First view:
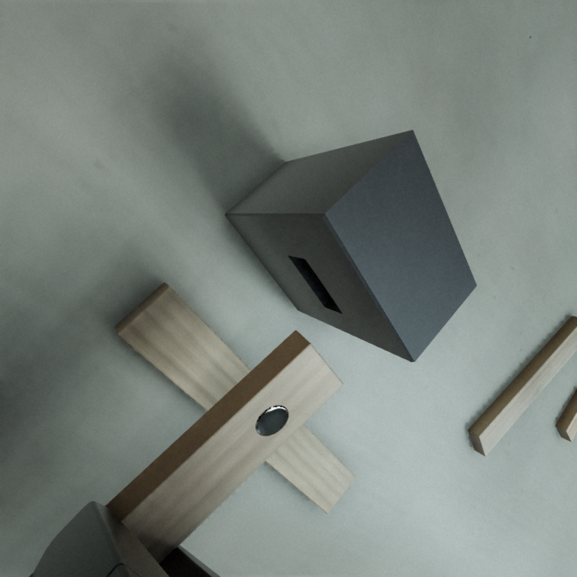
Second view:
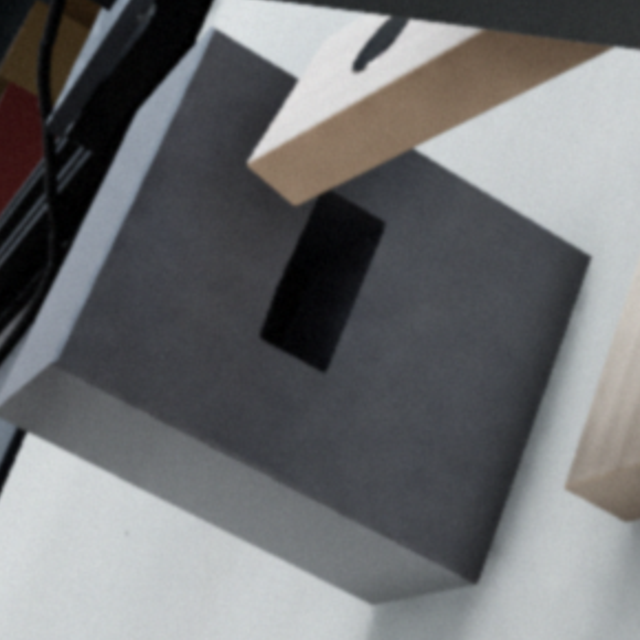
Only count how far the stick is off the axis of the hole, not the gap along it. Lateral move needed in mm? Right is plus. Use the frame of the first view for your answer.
-12.8 mm

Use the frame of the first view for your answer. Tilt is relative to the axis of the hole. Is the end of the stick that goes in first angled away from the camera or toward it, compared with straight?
toward

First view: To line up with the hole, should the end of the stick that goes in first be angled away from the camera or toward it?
away

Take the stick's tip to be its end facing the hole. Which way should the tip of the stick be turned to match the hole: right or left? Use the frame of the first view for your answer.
Left

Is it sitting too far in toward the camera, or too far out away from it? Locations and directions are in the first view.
Too far in toward the camera

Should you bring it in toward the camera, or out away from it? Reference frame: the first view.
Out away from it
